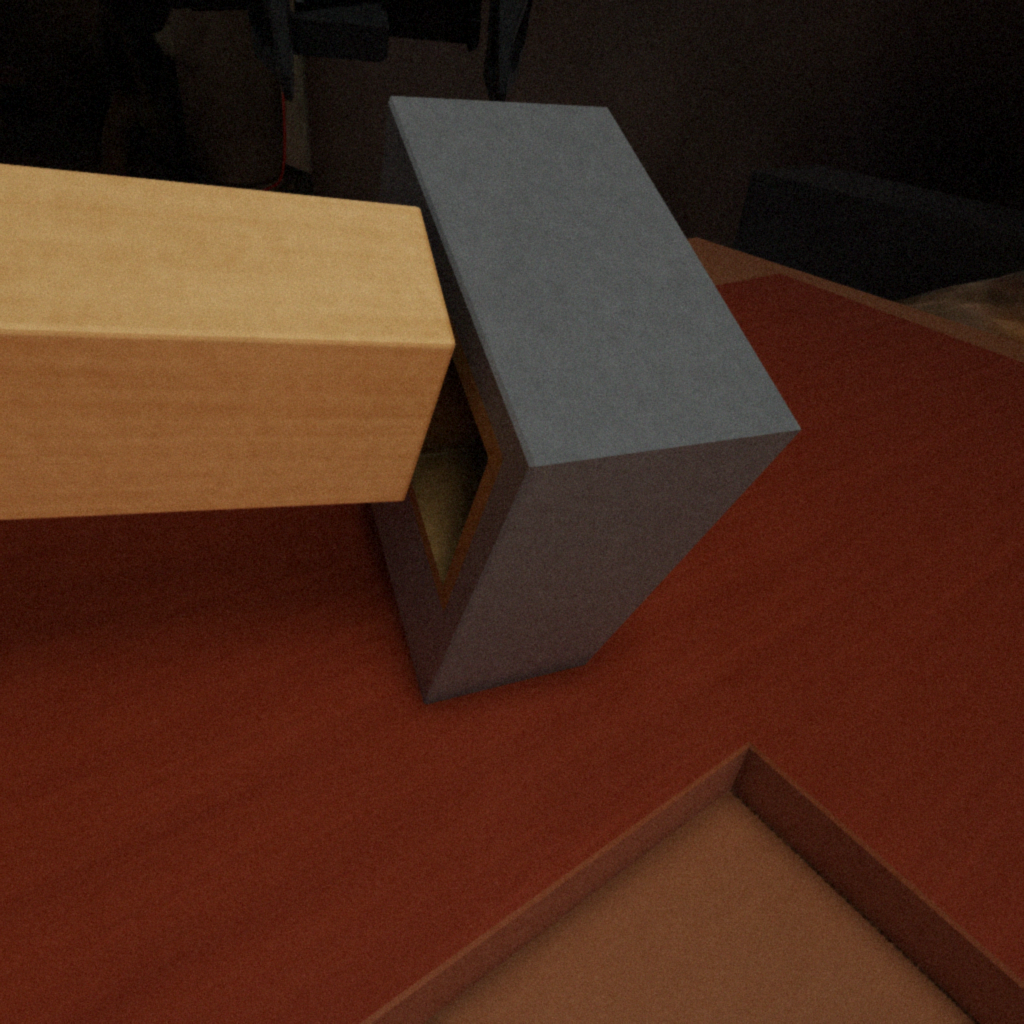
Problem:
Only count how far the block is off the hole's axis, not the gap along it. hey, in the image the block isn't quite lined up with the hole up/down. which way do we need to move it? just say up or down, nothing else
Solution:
down

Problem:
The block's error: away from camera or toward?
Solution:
Toward the camera.

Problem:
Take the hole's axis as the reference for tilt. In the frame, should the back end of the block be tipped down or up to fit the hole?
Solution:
down

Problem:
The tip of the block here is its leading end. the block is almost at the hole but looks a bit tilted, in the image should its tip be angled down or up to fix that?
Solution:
its tip should be angled up.
